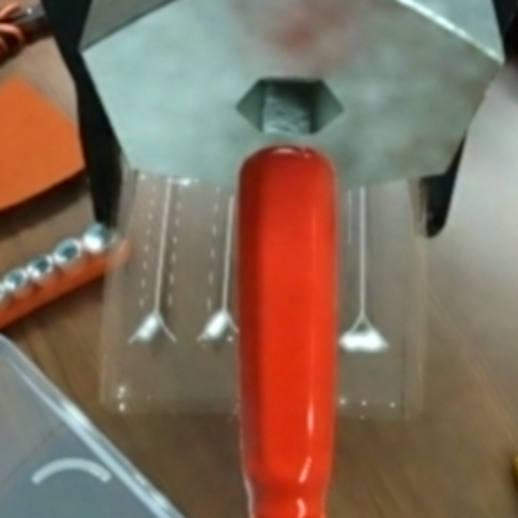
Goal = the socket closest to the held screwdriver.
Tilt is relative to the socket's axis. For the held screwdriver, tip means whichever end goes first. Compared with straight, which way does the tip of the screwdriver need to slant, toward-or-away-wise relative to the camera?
Away from the camera
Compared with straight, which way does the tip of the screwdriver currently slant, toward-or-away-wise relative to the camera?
Toward the camera
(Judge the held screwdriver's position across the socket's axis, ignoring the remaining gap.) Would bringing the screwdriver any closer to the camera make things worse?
Yes
